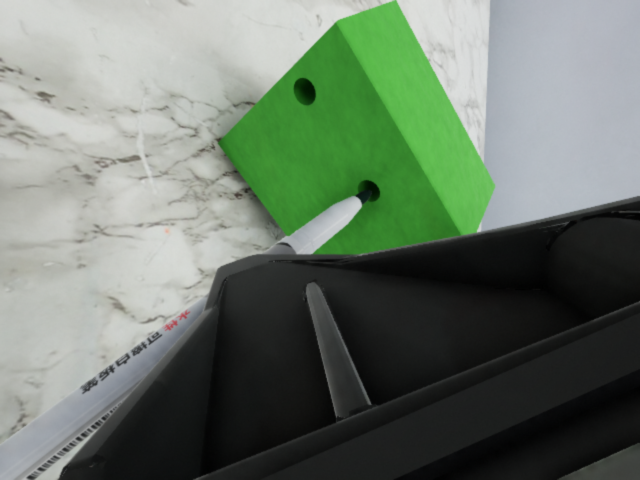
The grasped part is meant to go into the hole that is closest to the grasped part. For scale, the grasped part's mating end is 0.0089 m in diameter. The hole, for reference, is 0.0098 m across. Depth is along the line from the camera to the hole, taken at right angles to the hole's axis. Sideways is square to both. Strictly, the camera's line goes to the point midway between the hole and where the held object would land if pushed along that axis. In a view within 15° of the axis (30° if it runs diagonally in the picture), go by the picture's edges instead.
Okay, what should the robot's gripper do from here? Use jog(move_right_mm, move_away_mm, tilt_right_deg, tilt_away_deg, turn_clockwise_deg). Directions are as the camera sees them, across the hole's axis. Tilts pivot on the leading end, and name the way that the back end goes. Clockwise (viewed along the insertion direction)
jog(-0.6, 4.0, 9, -9, 0)
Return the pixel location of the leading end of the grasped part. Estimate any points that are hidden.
(370, 191)
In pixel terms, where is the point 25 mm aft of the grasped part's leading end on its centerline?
(326, 224)
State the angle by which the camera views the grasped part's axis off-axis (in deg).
48.7
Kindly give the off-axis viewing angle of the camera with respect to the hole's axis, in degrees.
39.2
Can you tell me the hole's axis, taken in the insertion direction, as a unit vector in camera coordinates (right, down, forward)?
[0.52, -0.57, 0.64]
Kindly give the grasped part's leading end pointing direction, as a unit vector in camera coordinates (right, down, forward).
[0.68, -0.54, 0.50]
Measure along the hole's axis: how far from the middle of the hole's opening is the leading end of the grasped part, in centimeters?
0.43 cm
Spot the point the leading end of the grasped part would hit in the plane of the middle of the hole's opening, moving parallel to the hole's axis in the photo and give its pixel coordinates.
(375, 186)
